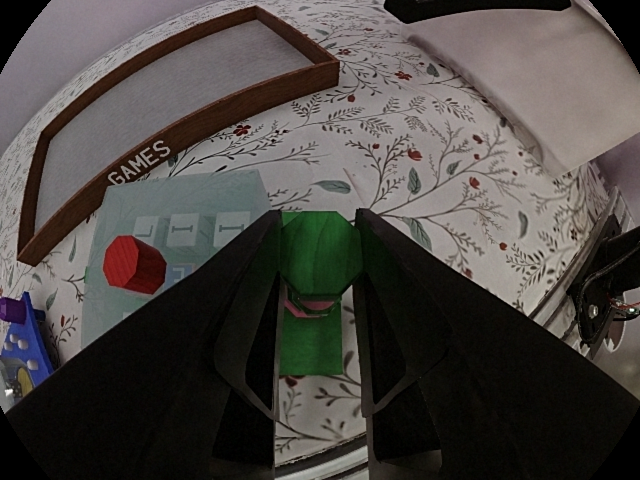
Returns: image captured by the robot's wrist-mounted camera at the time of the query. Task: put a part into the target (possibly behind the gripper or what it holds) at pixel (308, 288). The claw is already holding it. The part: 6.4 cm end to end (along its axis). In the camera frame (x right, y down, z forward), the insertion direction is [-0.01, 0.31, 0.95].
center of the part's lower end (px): (317,293)
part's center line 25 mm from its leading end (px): (317,283)
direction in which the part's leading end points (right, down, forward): [-0.02, 0.37, 0.93]
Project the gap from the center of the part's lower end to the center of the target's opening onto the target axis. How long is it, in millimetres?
Hard to tell when looking along the axis: roughly 10 to 25 mm. A look from the side would help.
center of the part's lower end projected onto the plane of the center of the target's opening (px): (317,296)
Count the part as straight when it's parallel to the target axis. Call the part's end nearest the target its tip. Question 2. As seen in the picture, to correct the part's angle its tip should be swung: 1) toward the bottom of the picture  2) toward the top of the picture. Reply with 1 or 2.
2
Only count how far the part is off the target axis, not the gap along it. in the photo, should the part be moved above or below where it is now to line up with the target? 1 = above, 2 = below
1
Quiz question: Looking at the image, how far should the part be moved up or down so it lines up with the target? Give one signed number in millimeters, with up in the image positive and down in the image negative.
+4.4 mm
